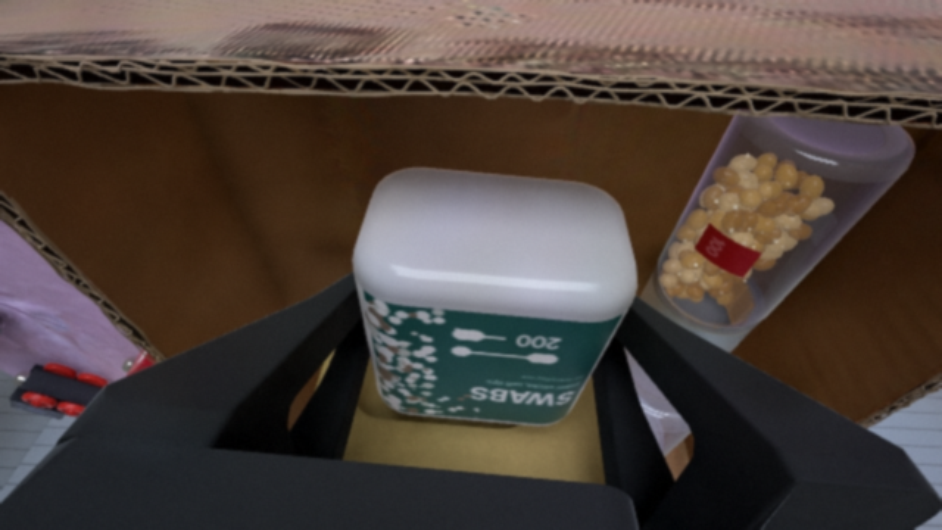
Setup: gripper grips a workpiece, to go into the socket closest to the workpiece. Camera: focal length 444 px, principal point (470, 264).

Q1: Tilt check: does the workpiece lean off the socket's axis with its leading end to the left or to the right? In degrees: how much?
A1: left, 3°

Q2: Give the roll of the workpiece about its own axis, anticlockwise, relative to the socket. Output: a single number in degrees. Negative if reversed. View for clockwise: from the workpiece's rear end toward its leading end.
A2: +1

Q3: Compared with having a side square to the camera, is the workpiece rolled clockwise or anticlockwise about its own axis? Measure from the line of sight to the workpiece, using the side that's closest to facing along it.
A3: anticlockwise

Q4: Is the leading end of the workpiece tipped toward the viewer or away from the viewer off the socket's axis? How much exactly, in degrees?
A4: toward, 1°

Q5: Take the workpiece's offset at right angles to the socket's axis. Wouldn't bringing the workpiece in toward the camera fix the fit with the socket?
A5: No

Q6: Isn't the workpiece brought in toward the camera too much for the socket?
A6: Yes

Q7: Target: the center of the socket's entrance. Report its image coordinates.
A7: (447, 365)

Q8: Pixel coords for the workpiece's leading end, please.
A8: (477, 360)

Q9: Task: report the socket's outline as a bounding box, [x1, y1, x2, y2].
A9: [351, 313, 538, 428]

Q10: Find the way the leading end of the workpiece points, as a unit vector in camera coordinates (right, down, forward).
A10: [-0.07, 0.66, 0.75]

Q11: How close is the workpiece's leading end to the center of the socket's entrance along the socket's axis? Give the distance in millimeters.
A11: 11.0 mm

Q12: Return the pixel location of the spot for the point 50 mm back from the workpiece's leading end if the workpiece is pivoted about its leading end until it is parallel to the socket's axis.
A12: (481, 259)

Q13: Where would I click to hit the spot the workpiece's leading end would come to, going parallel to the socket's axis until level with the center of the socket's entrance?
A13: (476, 375)
